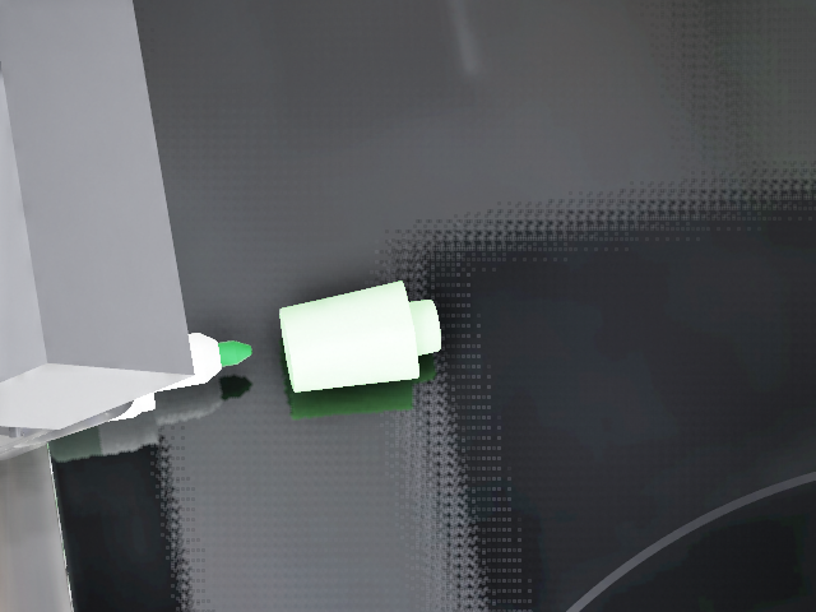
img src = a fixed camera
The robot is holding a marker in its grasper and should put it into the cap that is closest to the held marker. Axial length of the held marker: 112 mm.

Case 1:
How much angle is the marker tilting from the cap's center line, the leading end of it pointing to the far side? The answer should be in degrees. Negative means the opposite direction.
+1

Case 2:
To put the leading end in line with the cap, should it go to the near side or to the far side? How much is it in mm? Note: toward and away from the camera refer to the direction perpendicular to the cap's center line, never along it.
Hard to tell from this view: probably between 8.0 mm to the near side and 9.0 mm to the far side. I'd look again from closer, or from another side.

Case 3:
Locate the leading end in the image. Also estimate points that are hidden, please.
[251, 349]

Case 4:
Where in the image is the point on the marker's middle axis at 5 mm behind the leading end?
[224, 354]

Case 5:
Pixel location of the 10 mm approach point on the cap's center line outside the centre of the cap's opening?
[233, 359]

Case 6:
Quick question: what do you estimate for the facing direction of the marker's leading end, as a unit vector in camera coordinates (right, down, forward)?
[0.98, -0.16, 0.11]

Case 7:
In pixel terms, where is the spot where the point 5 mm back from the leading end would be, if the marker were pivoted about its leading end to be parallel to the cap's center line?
[224, 354]

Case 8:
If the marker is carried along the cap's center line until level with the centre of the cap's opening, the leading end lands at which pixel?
[286, 343]

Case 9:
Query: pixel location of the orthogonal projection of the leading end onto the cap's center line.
[252, 356]

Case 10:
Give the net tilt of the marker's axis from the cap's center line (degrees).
1°
